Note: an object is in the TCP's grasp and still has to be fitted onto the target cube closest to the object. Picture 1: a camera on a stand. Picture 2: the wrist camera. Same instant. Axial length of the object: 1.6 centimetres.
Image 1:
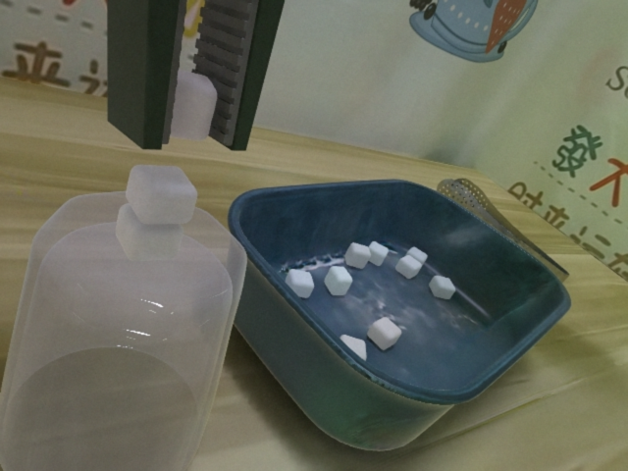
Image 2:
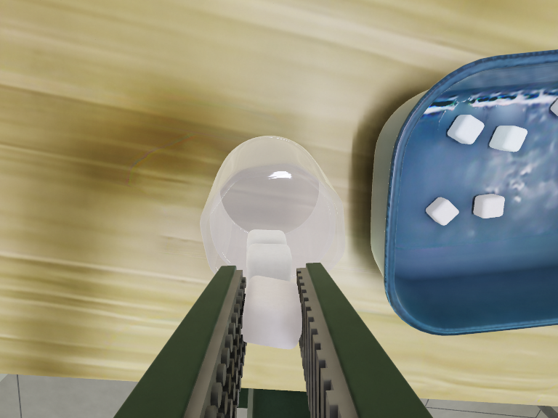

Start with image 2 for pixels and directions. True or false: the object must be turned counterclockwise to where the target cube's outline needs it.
True

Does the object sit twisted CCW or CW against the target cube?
It sits twisted 10° CW.

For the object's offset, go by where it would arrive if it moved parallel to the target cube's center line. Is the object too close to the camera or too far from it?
Too close

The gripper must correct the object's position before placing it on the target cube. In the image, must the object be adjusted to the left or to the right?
To the left

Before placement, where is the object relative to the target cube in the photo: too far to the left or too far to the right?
It's too far to the right.

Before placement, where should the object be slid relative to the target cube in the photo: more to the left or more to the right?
It should be slid more to the left.

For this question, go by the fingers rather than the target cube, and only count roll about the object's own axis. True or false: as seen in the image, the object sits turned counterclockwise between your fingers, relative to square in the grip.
False

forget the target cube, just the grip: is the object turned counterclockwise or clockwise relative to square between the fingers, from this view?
clockwise

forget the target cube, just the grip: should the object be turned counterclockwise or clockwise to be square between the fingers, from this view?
counterclockwise
